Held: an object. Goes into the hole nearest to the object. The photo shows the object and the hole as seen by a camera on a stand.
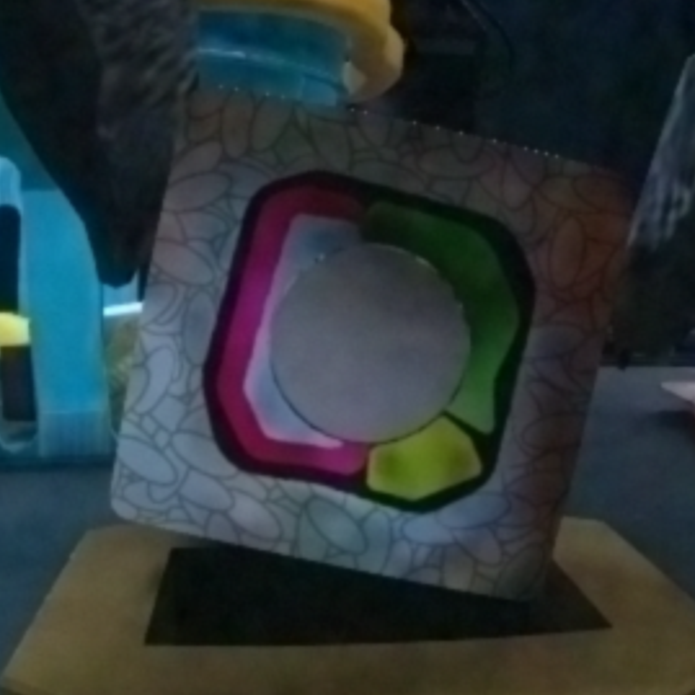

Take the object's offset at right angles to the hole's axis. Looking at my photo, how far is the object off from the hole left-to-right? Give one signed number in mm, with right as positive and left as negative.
-3.9 mm
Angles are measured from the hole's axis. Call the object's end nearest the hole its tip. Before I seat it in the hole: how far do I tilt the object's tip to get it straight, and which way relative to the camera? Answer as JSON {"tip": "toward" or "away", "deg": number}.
{"tip": "away", "deg": 4}
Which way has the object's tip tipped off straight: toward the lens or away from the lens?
Toward the lens, by 4°.
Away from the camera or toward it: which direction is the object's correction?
Toward the camera.
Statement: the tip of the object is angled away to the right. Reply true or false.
false
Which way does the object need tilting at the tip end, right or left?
Right
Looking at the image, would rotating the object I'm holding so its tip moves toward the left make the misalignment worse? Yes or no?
Yes
